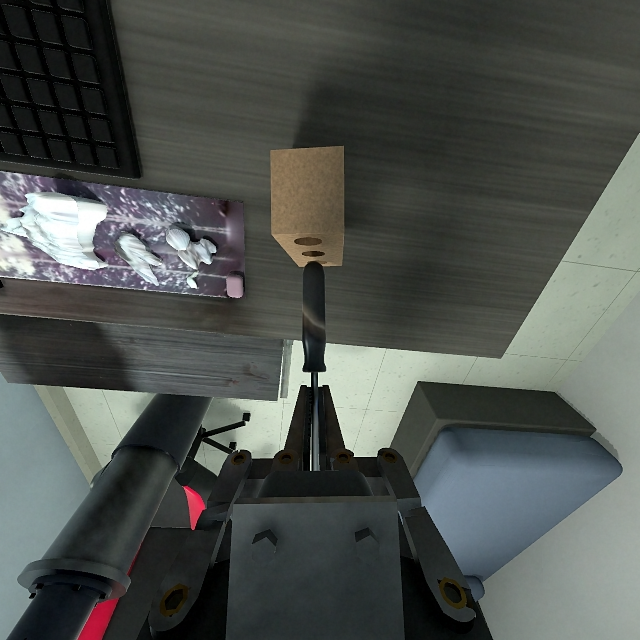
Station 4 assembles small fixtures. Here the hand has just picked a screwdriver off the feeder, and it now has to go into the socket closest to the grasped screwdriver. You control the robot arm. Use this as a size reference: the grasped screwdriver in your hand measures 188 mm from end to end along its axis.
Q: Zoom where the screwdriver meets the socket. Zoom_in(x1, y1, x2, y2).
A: zoom_in(250, 200, 390, 340)
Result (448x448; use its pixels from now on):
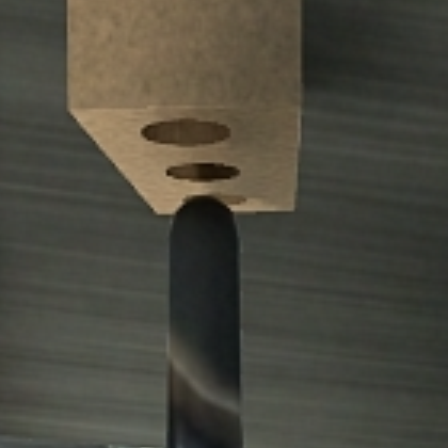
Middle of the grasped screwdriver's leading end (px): [203, 200]
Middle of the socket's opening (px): [202, 172]
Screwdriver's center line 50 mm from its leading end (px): [204, 390]
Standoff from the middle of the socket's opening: 9 mm
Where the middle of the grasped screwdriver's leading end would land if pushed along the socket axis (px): [203, 166]
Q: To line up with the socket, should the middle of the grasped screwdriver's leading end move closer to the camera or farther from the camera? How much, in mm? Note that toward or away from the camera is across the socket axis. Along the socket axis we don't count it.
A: Unclear from this view: probably between 0 mm and 15 mm farther. A closer look or another angle would help.
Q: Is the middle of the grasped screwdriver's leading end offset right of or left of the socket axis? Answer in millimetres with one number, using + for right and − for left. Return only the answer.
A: 0
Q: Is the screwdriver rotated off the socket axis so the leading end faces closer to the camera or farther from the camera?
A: Farther
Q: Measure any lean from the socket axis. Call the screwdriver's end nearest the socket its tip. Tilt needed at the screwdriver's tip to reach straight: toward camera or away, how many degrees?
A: Toward, 15°
